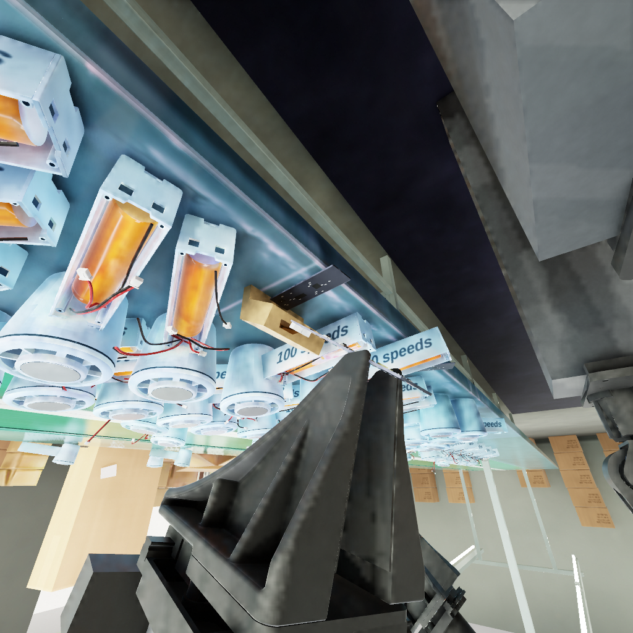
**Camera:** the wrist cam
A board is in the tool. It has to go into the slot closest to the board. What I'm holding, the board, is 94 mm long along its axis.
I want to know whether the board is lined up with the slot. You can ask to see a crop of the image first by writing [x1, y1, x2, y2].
[250, 260, 420, 430]
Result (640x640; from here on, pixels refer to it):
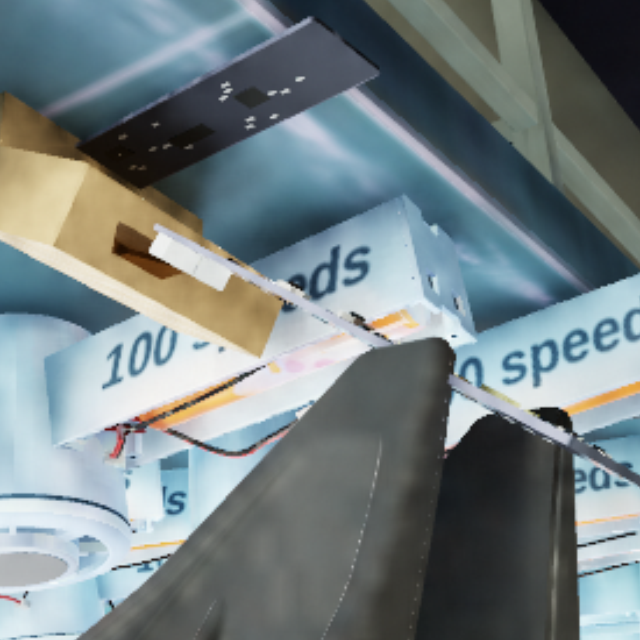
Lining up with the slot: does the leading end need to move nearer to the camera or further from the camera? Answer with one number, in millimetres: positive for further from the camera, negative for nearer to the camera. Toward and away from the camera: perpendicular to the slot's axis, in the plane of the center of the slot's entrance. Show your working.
Leading end at [192, 259], slot at [151, 257]
Gap along the axis ≈ 11.3 mm
Pushed straight in, it lands at [147, 248]
Its miss has a component of 5.9 px nearer to the camera
Scale that way ≈ 4.14 px/mm
Offset = 5.9 / 4.14 = 1.4 mm
Final answer: +1.4
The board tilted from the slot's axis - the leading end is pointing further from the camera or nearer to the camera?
further
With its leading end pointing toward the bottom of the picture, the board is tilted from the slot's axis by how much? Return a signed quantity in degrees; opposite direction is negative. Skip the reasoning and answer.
-7
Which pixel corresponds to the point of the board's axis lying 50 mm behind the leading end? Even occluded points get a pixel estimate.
[362, 352]
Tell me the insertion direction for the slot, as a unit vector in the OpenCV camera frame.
[-0.73, -0.15, 0.67]
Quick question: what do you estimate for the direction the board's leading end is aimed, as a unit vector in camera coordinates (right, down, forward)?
[-0.49, -0.20, 0.85]
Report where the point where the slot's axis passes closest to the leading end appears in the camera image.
[196, 269]
